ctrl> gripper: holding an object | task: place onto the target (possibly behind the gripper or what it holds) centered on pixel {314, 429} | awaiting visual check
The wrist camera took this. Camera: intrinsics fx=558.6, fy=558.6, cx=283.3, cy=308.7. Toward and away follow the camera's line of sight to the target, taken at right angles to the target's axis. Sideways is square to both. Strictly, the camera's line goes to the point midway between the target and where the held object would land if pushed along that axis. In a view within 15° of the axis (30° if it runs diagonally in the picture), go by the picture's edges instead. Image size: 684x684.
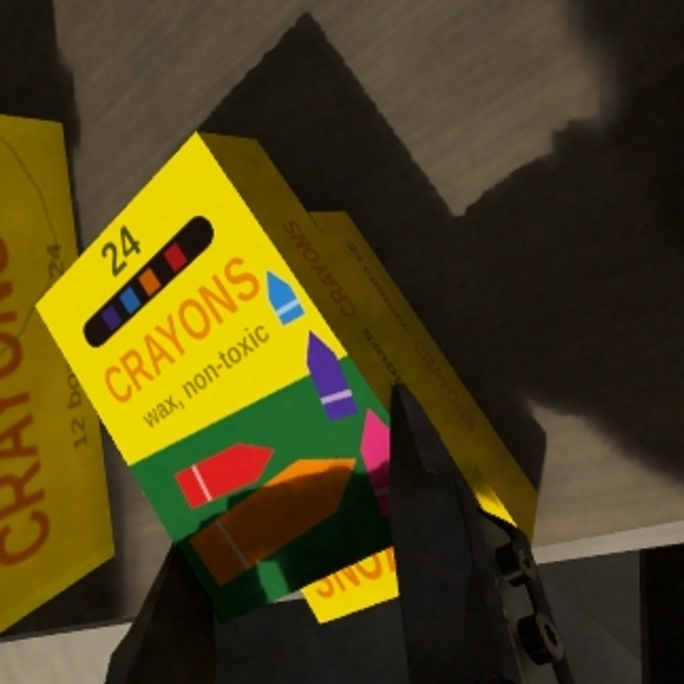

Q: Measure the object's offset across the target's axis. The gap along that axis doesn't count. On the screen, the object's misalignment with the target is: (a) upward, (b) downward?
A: (a) upward
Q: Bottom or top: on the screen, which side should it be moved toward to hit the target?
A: bottom
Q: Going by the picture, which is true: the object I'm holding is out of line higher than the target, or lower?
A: higher
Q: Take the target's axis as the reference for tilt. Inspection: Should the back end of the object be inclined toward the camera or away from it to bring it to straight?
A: The back end should be inclined 5° away from the camera.
